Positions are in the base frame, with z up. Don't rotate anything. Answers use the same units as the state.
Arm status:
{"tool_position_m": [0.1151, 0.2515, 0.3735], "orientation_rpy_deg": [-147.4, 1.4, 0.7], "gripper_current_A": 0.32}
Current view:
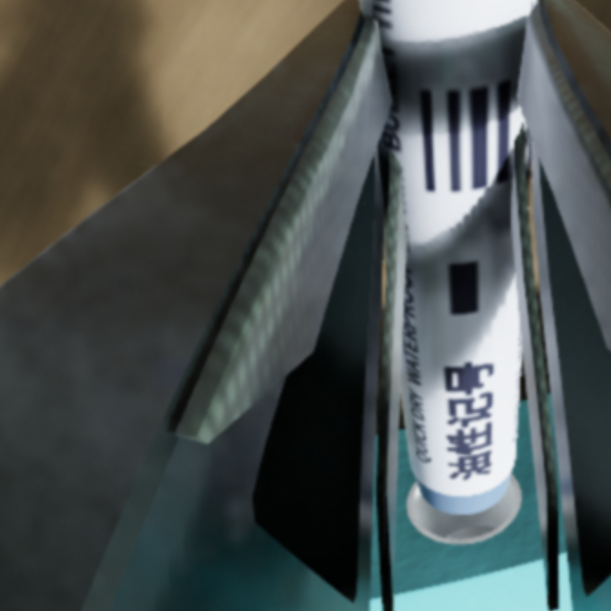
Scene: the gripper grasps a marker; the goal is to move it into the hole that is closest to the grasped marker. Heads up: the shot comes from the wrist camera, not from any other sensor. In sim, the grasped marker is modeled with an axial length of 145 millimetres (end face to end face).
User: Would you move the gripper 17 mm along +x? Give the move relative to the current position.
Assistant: [0.0170, 0.0000, 0.0000]
